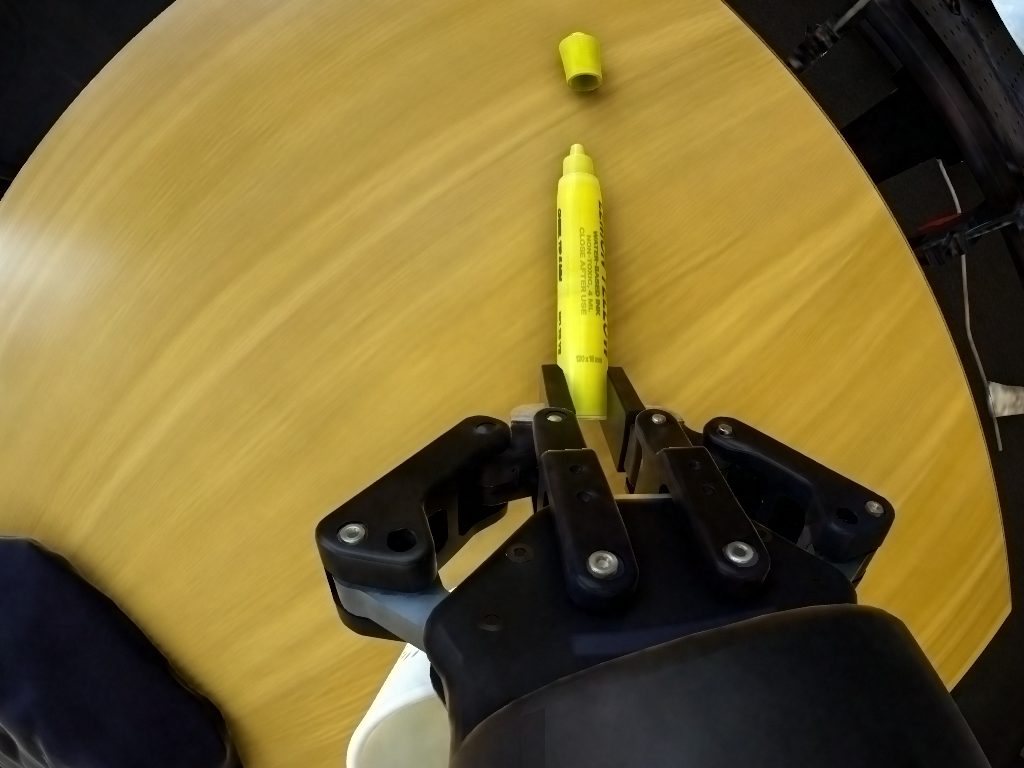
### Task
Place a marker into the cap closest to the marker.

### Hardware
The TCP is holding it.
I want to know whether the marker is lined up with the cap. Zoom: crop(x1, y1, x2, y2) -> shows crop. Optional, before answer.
crop(460, 50, 640, 230)
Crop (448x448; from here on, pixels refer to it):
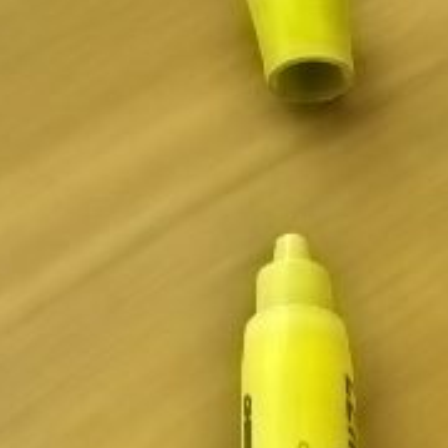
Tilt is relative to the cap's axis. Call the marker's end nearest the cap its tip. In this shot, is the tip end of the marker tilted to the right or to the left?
It's tilted to the right.
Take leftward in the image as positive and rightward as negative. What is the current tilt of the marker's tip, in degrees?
-3°
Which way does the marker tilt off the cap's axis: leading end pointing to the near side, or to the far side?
far side
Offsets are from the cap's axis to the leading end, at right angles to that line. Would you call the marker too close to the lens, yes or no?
Yes
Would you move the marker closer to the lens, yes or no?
No
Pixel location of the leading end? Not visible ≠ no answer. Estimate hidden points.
(291, 233)
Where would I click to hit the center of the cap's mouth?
(310, 80)
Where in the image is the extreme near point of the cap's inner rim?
(308, 61)
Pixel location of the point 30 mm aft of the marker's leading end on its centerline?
(297, 388)
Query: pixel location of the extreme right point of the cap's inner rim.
(346, 77)
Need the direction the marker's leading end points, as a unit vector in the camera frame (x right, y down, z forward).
[0.02, -1.00, 0.10]
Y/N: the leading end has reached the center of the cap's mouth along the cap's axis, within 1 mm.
no
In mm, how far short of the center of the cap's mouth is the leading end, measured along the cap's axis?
34.1 mm
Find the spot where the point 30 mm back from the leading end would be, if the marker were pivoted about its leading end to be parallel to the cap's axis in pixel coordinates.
(309, 397)
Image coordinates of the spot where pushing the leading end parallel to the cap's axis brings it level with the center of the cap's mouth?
(270, 71)
